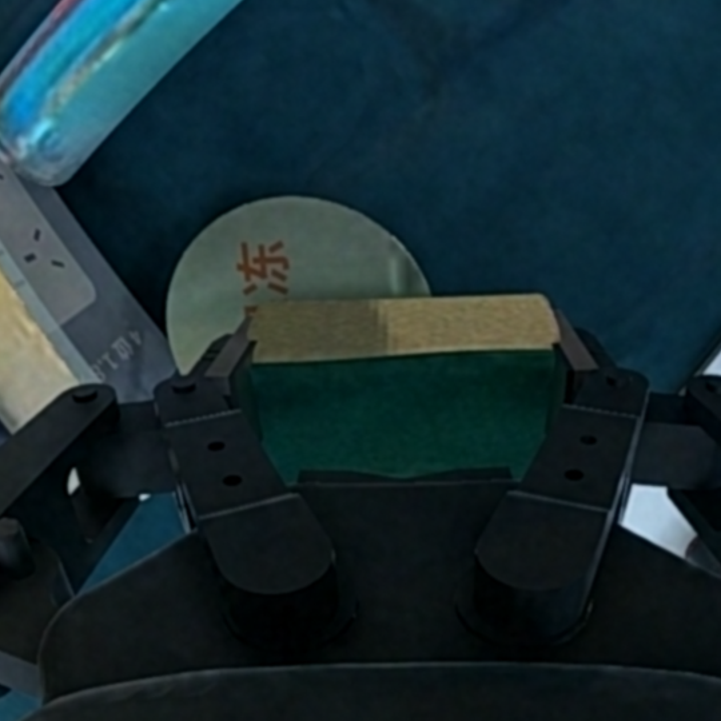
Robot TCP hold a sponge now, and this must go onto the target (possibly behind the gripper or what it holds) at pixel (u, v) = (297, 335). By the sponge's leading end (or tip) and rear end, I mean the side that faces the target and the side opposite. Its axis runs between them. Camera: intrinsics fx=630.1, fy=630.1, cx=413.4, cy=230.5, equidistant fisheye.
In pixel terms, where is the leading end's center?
(411, 457)

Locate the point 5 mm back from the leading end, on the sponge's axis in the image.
(412, 469)

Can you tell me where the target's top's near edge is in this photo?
(317, 198)

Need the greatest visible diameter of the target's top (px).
276

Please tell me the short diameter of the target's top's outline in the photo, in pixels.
250

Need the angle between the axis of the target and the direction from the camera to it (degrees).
25

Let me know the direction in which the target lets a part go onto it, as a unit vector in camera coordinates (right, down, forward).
[0.00, -0.22, 0.98]

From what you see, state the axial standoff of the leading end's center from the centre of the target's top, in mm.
13

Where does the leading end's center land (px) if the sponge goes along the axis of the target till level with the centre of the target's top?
(411, 435)

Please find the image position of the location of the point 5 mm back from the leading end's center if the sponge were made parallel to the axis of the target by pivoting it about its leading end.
(411, 466)

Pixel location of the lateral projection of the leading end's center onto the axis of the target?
(289, 352)

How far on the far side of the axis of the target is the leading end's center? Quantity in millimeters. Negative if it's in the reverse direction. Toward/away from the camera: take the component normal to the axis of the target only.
27

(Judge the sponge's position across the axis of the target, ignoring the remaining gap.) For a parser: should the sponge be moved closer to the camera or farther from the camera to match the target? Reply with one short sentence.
It should be moved closer to the camera.

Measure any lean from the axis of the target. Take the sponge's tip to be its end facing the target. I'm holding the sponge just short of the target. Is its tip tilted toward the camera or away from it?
Toward the camera.

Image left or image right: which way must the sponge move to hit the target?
Image left

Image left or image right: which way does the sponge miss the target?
Image right

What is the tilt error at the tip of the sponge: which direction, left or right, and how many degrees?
Left, 4°

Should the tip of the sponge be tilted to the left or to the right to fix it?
The tip should be tilted to the right.

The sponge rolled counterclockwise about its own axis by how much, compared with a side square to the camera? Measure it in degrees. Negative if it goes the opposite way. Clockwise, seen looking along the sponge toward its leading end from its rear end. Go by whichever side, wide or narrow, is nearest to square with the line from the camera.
0

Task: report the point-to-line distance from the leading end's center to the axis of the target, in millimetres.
47
